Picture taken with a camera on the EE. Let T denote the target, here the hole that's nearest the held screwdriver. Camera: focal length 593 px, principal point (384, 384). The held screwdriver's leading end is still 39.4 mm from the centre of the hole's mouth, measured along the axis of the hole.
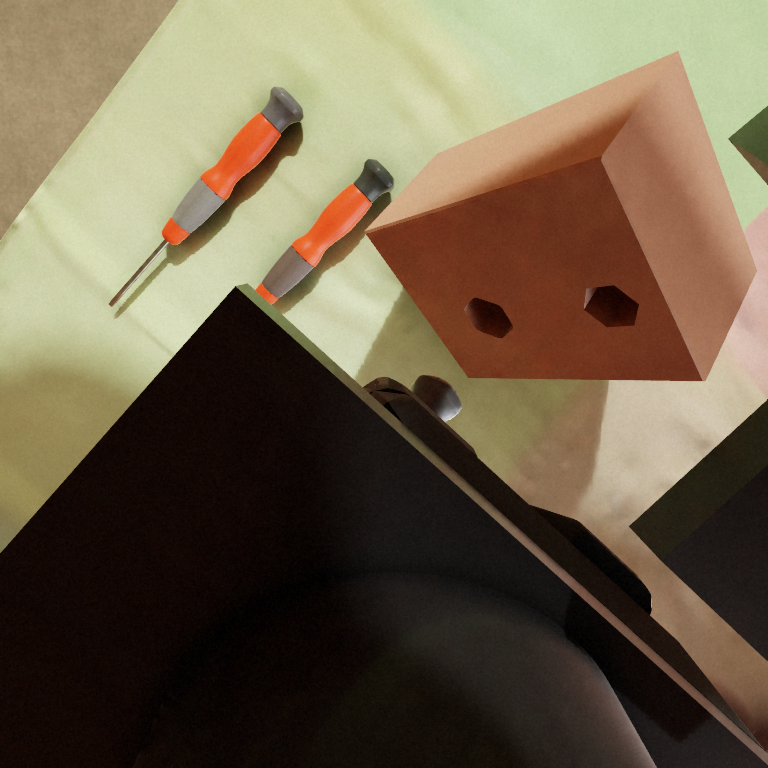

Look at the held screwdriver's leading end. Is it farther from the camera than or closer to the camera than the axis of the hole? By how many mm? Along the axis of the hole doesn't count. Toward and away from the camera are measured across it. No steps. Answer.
closer, 12.3 mm
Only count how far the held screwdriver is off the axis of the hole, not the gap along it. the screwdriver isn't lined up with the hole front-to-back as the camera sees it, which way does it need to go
back, away from the camera
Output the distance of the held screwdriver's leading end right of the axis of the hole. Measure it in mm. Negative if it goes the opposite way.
1.1
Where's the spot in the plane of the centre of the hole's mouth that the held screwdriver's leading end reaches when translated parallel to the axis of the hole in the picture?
(503, 302)
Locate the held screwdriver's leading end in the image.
(441, 388)
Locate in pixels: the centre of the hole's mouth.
(488, 318)
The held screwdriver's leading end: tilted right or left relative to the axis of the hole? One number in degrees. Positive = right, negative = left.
0
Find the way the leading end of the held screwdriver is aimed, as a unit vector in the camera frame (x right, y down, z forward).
[0.55, -0.72, 0.42]
